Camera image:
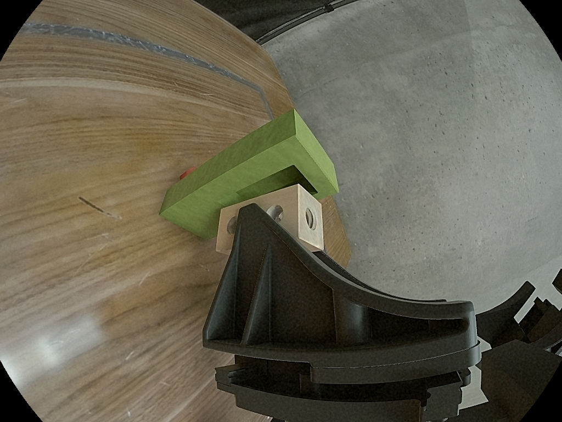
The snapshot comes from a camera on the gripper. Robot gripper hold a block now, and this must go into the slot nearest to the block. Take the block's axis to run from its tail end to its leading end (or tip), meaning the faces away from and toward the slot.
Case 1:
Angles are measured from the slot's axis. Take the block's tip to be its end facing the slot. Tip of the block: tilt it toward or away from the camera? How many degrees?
Away, 9°
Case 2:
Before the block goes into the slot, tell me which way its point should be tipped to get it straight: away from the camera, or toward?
Away
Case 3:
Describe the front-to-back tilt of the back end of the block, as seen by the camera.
Leaning away from the camera
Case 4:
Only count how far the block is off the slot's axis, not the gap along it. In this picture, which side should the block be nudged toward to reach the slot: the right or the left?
It should be nudged toward the left.
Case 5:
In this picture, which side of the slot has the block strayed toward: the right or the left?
It has strayed toward the right.
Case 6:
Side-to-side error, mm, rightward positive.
2.4 mm
